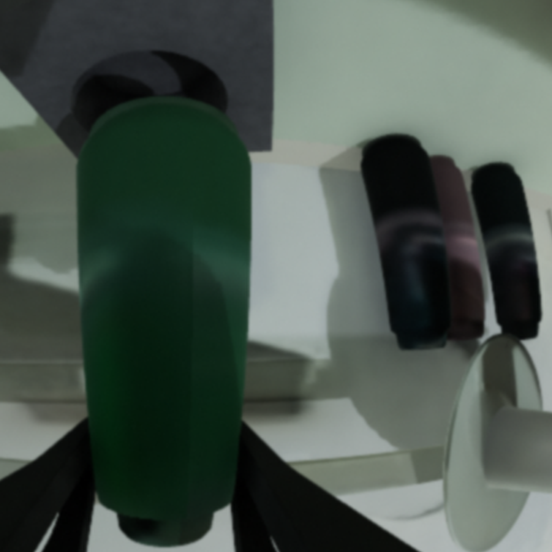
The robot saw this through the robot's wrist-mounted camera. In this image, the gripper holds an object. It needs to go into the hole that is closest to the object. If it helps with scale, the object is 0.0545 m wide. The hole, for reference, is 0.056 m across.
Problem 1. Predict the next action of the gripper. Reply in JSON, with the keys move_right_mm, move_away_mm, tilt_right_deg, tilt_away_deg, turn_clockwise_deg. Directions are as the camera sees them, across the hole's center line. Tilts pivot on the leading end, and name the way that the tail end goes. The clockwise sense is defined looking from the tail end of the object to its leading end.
{"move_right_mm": -5.0, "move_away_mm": 3.4, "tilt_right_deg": 0, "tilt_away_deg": -1, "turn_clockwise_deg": 0}
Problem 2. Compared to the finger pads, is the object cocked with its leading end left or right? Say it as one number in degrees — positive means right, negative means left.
-1
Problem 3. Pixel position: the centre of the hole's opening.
(148, 106)
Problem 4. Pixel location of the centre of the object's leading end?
(163, 143)
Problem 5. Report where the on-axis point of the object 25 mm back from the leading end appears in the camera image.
(164, 210)
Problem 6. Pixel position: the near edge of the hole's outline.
(147, 49)
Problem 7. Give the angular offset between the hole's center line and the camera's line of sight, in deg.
50
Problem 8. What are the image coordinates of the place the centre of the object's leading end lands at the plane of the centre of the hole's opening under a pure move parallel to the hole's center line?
(163, 99)
